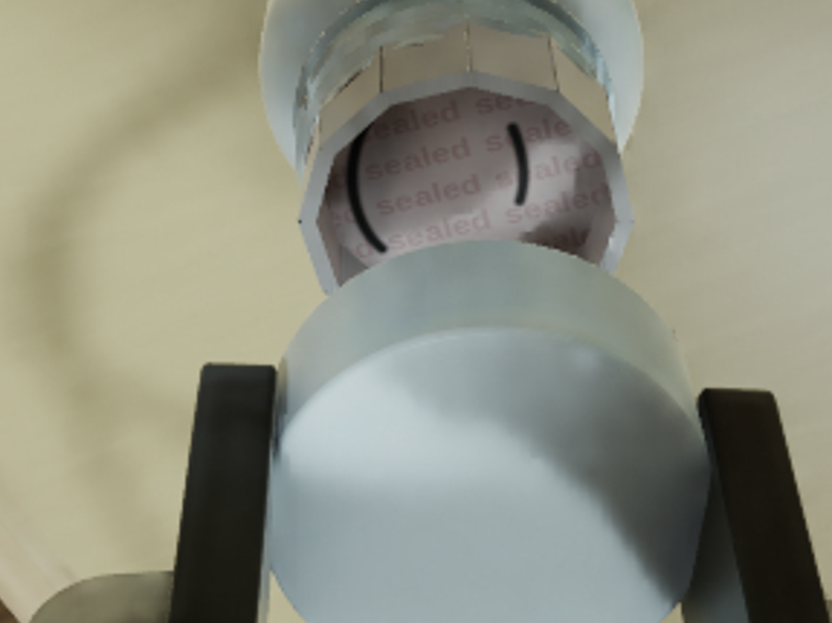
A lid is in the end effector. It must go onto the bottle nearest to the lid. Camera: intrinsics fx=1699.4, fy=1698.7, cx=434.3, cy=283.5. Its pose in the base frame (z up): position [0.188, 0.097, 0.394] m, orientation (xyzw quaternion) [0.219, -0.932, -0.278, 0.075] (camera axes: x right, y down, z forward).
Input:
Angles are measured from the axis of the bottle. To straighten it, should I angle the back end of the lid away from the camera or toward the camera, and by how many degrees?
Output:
Away from the camera, 3 degrees
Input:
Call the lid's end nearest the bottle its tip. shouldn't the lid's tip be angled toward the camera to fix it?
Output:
yes
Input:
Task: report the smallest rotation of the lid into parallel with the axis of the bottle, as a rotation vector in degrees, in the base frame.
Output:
[-3, -2, 0]
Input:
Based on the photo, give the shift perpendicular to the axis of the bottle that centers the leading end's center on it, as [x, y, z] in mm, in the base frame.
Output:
[4.6, -7.6, 0.0]
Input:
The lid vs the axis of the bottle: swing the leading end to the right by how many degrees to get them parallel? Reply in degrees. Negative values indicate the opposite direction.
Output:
0
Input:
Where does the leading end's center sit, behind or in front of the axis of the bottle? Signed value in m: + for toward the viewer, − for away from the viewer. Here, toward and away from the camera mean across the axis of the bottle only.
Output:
-0.0089
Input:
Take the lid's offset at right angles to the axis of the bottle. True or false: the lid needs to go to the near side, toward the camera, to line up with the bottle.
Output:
True
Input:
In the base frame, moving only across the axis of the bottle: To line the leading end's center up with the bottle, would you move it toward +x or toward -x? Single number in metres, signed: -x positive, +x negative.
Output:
-0.0046
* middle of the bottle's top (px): (467, 222)
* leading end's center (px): (481, 423)
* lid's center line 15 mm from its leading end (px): (487, 512)
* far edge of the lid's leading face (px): (492, 587)
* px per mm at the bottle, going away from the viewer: 7.5
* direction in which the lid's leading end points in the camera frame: [-0.02, -0.50, 0.86]
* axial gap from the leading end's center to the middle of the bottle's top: 0.0260 m
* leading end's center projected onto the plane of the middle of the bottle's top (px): (471, 286)
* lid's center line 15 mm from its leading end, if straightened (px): (487, 519)
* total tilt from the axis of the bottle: 3°
